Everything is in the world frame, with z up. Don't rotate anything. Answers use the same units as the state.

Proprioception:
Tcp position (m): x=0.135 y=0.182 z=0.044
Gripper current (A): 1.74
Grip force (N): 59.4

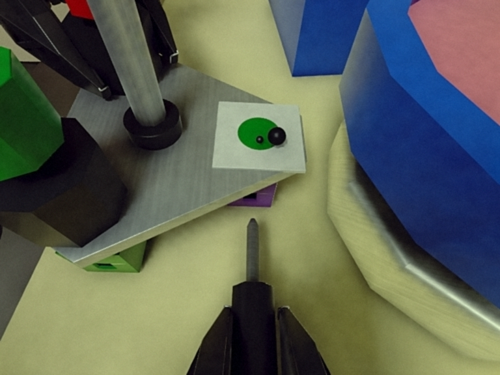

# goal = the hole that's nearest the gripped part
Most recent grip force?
59.4 N

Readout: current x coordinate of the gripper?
0.135
